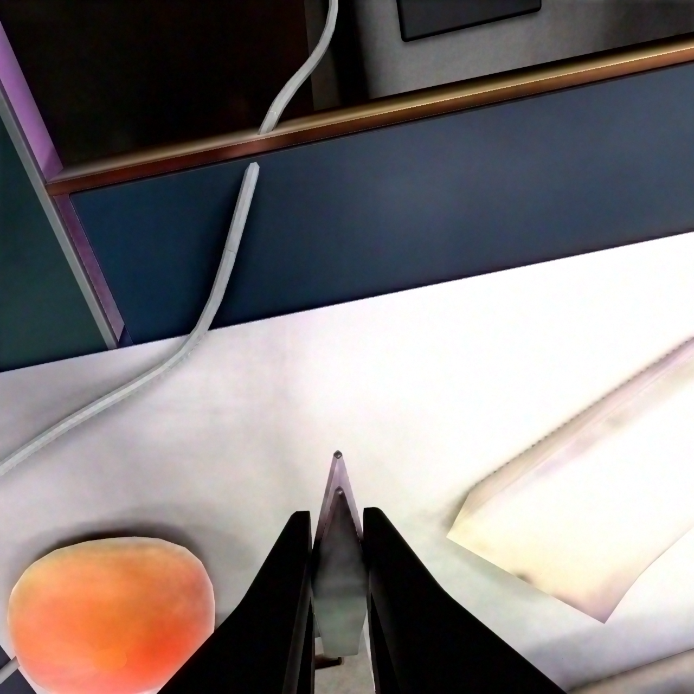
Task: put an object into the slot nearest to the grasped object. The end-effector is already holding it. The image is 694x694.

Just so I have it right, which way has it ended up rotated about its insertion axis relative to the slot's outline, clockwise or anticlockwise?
Clockwise
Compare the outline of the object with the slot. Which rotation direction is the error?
Clockwise
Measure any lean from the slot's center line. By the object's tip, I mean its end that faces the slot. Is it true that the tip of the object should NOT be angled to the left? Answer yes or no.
no
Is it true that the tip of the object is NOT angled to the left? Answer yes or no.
yes
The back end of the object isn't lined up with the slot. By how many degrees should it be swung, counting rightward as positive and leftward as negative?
+2°
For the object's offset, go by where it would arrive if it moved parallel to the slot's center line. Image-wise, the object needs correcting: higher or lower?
Higher
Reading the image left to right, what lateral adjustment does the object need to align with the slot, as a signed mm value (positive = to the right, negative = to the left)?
-5 mm
